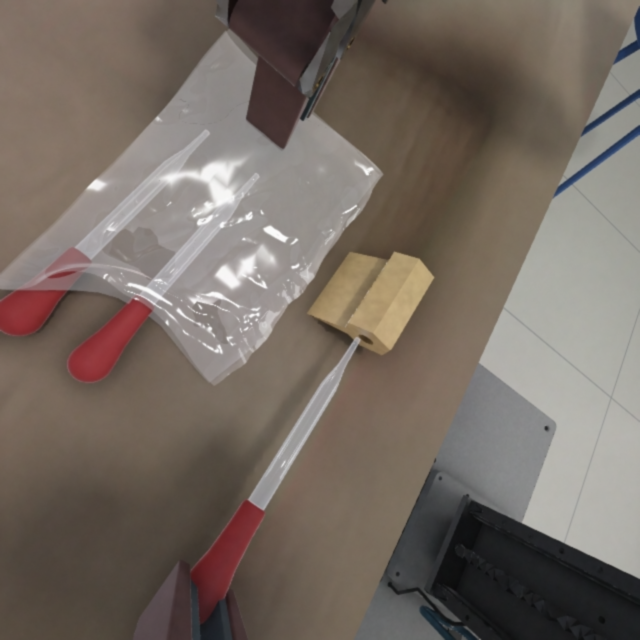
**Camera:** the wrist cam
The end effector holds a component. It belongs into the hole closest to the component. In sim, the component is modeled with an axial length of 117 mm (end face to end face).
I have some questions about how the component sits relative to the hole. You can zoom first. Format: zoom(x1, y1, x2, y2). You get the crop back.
zoom(300, 300, 400, 400)
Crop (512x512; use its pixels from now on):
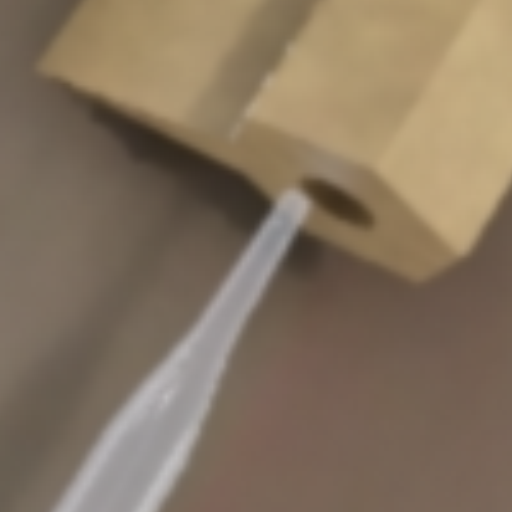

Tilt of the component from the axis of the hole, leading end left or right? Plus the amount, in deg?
1° left

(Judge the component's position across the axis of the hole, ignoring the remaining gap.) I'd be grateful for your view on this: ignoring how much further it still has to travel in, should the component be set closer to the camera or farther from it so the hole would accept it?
closer

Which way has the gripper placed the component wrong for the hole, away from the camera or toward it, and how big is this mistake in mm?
Away from the camera, 2.2 mm.

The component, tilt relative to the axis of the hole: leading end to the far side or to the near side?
Far side

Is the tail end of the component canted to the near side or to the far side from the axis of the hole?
Near side

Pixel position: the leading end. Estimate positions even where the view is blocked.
(297, 199)

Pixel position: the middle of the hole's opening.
(337, 202)

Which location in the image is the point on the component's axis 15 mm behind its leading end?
(212, 336)

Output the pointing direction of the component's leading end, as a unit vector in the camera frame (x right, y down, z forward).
[0.52, -0.75, 0.40]

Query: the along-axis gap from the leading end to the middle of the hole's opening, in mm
1.0

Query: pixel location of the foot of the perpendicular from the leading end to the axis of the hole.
(331, 212)

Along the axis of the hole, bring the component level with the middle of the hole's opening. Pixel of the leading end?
(303, 190)
